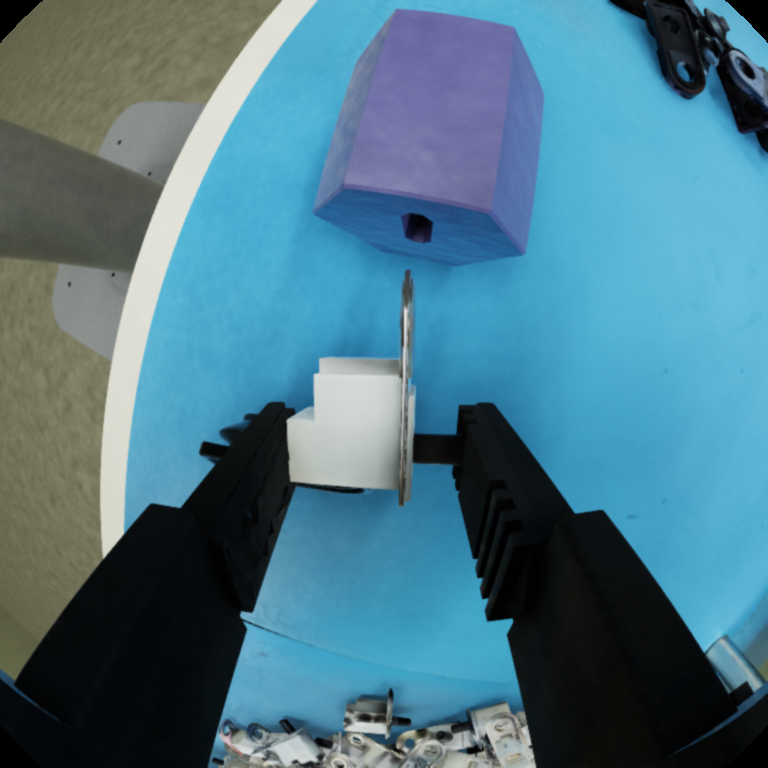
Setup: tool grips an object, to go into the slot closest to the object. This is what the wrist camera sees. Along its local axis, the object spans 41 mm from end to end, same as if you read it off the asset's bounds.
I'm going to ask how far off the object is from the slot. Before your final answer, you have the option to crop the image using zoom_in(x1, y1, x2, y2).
zoom_in(150, 130, 580, 560)
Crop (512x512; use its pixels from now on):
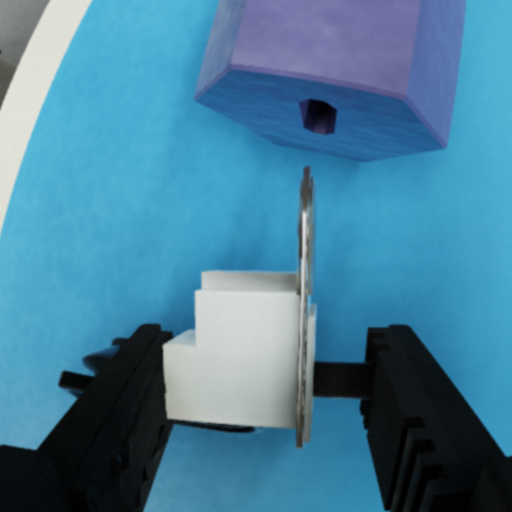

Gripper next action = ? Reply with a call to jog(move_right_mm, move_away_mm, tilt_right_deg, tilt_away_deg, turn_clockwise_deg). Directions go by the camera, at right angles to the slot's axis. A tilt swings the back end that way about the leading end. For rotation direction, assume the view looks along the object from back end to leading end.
jog(0.0, -0.3, -11, 4, 0)

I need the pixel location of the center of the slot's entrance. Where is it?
[318, 119]

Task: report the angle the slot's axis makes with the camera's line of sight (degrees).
75°

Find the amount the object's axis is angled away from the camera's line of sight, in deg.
79°

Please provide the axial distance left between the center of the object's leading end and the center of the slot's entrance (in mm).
7.8 mm

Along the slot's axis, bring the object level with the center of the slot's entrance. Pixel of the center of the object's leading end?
[318, 119]

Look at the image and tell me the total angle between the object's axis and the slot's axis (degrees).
11°
